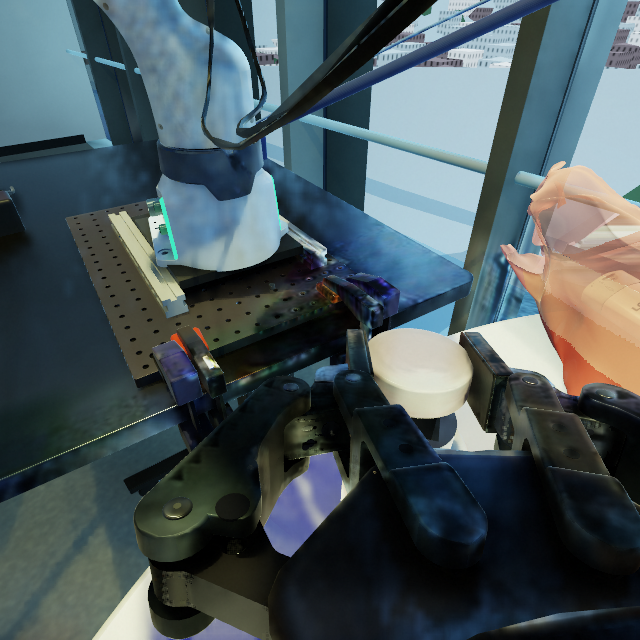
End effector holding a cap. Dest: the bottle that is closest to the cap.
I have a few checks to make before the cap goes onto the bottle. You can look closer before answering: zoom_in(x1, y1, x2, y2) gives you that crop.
zoom_in(310, 310, 530, 530)
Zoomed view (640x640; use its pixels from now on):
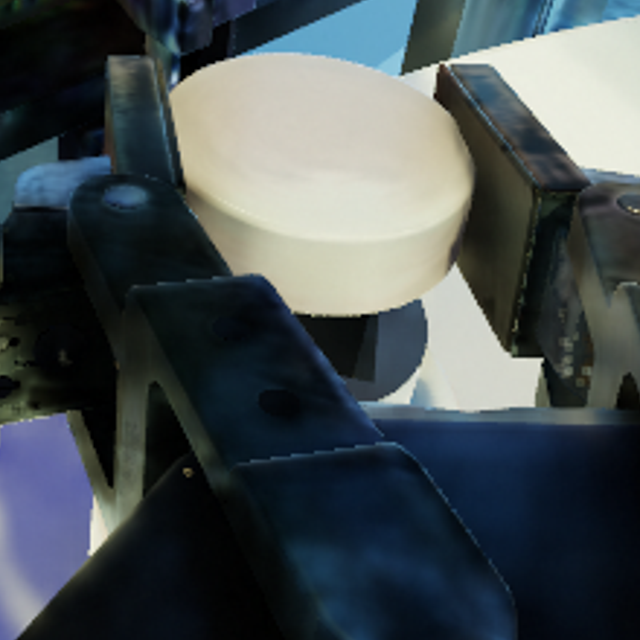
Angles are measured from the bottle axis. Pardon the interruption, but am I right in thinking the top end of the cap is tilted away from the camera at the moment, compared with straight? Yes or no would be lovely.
Yes
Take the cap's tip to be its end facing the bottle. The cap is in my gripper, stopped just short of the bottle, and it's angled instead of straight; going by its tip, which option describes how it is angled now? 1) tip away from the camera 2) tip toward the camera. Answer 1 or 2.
2
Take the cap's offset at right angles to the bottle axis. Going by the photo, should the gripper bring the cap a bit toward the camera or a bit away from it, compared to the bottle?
A bit away from the camera, 3.8 mm.
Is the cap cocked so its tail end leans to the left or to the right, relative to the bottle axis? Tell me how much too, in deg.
Left, 1.4°
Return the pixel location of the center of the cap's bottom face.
(301, 209)
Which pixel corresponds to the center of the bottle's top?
(303, 307)
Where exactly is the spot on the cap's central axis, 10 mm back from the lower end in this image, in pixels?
(311, 147)
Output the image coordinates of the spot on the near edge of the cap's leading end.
(277, 311)
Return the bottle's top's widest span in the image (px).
251 px
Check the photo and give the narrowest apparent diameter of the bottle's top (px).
182 px
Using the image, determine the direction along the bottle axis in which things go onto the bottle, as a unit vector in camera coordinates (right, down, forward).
[-0.01, 0.79, 0.61]
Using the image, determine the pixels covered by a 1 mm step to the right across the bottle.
7.2
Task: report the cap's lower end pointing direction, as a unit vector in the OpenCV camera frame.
[-0.02, 0.86, 0.51]
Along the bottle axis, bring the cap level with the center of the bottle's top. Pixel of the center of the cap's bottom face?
(278, 322)
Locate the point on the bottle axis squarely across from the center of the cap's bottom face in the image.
(328, 195)
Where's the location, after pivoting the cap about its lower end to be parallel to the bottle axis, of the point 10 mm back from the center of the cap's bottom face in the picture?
(312, 153)
